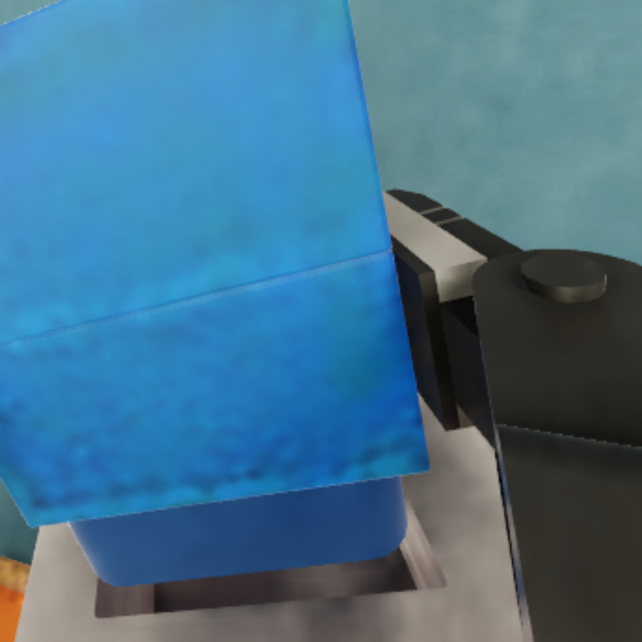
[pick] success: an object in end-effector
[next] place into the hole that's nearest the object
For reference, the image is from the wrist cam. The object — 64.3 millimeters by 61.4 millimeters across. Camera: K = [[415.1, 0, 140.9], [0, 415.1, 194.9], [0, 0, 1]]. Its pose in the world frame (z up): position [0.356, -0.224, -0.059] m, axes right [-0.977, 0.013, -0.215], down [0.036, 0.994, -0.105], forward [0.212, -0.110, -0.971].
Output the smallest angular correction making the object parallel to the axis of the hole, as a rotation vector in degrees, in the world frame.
[-7, -2, 0]

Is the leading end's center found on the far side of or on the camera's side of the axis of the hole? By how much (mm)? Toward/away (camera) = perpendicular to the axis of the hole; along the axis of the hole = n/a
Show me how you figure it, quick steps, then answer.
Leading end at [223, 427], hole at [232, 438]
Gap along the axis ≈ 6.4 mm
Pushed straight in, it lands at [230, 443]
Its miss has a component of 3.7 px towards the camera
Scale that way ≈ 3.99 px/mm
Offset = 3.7 / 3.99 = 0.9 mm
Answer: 0.9 mm to the camera's side

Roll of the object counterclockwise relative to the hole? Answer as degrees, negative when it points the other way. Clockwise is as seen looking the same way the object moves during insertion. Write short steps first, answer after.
Across its leading end, its midline runs from [106, 448] to [354, 403]
Matched to the hole, that would run from [106, 447] to [355, 404]
So it's rolled about 0°
Answer: 0

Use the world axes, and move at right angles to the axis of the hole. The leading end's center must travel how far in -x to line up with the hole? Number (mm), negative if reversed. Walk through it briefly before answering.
Move right ≈ 0.9 mm, along [-0.92, -0.34, -0.17]
Move away from the camera ≈ 0.9 mm, along [0.33, -0.49, -0.81]
x: 0.9 × -0.92 + 0.9 × 0.33 = -0.5 mm
Answer: 0.5

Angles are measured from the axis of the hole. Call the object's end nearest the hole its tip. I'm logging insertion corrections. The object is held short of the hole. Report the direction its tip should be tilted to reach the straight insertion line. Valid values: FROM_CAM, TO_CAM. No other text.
FROM_CAM

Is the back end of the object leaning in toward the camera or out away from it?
away
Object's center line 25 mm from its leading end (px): [194, 345]
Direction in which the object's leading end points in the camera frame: [0.32, 0.90, 0.31]
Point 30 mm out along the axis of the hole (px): [200, 355]
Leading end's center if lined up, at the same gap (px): [226, 422]
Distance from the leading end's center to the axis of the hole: 1.3 mm
